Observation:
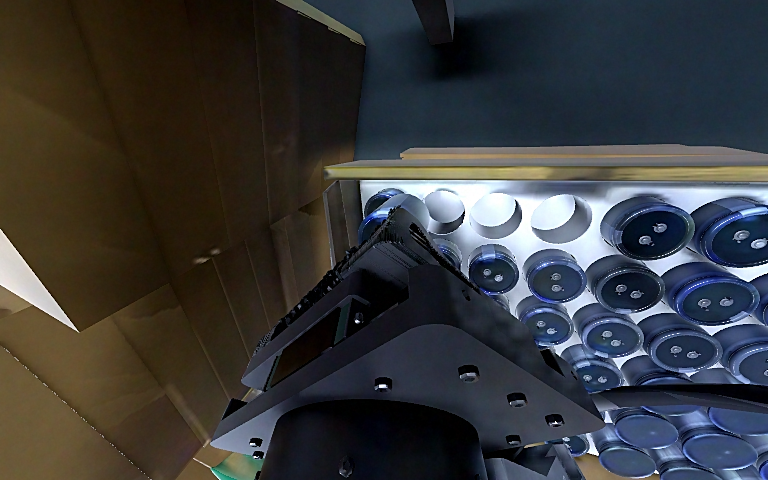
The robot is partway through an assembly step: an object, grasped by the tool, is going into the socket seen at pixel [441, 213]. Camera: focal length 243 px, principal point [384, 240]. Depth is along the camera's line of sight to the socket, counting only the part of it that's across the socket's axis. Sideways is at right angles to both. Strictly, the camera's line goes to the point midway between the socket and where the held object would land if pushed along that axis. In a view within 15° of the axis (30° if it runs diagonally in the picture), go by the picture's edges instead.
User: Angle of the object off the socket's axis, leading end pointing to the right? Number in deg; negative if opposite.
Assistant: -0.3
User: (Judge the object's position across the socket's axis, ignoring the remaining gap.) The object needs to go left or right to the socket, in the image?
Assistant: Right
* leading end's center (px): [405, 217]
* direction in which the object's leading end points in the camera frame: [0.30, -0.37, 0.88]
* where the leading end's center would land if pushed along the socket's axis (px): [413, 207]
